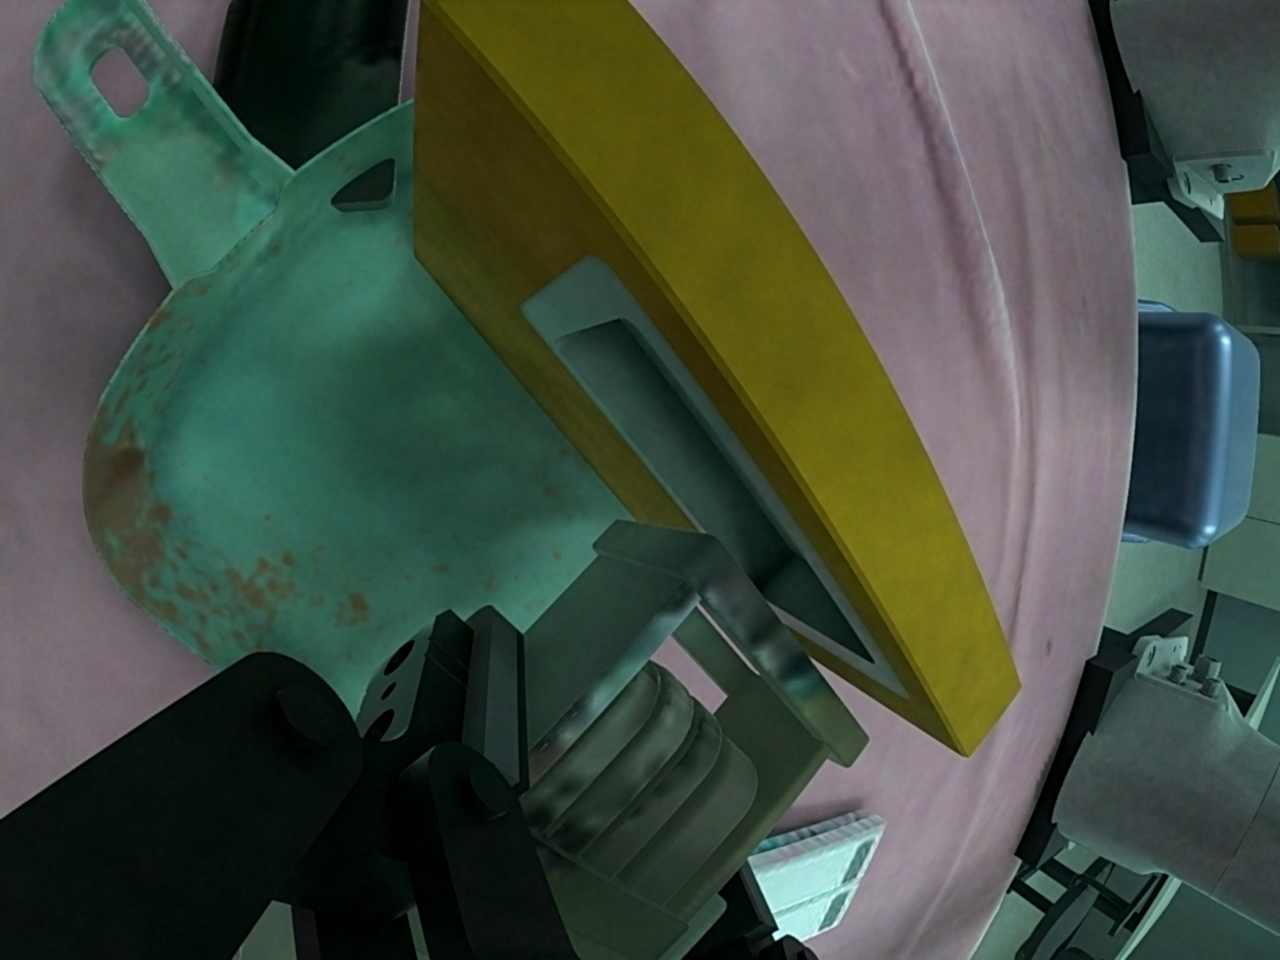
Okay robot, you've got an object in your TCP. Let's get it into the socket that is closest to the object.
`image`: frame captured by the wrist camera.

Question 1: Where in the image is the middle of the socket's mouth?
(713, 499)
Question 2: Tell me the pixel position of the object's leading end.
(749, 635)
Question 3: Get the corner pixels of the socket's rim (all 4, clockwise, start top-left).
(550, 339), (628, 315), (879, 668), (754, 593)
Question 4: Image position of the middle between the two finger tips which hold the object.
(574, 756)
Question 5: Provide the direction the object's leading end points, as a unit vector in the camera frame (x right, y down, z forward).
[0.65, -0.68, 0.34]
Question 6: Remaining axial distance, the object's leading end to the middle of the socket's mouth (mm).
7.1 mm
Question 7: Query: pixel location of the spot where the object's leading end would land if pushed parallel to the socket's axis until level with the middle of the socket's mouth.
(777, 605)
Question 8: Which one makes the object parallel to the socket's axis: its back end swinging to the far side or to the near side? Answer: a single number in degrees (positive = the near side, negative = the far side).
-9
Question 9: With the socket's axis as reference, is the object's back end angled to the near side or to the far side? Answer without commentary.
near side
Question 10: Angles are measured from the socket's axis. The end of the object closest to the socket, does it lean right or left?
It leans left.
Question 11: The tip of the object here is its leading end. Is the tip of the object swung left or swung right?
It's swung left.
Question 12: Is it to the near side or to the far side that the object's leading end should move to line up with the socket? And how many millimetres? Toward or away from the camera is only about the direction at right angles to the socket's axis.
23.4 mm to the near side
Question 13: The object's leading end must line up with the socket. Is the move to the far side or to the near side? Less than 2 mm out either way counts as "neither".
near side
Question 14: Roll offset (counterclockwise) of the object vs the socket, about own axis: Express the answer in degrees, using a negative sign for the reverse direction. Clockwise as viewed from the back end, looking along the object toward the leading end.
+1
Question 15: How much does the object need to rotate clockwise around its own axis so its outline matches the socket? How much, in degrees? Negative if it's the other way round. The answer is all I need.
+1
